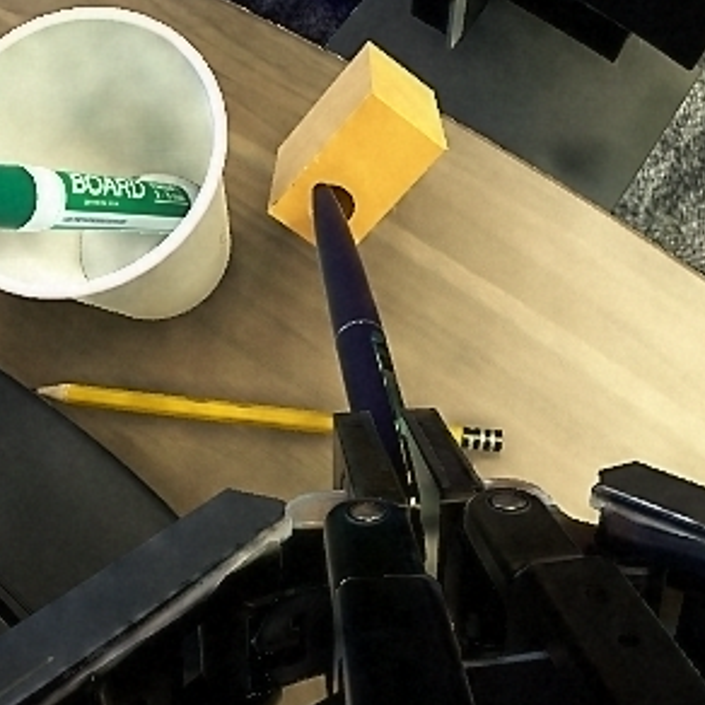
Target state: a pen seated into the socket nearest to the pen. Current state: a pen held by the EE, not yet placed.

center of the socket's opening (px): (330, 206)
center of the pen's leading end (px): (321, 190)
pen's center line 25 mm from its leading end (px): (333, 234)
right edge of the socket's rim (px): (354, 207)
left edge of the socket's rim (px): (306, 204)
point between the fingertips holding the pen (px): (383, 457)
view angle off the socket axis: 26 degrees
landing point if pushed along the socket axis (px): (322, 180)
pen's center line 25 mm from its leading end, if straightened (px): (318, 233)
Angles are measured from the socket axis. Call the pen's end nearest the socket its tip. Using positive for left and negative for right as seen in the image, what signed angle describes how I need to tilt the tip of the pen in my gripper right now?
-9°
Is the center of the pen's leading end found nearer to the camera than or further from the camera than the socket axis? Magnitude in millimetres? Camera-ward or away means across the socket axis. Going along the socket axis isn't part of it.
8.0 mm nearer
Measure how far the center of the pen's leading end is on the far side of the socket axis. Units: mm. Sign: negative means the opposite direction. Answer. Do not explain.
-8.0
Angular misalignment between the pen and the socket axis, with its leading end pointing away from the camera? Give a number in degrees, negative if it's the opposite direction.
-1
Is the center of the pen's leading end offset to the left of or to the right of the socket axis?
left
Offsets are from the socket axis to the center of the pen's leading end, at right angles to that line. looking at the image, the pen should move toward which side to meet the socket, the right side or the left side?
the right side
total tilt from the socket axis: 9 degrees
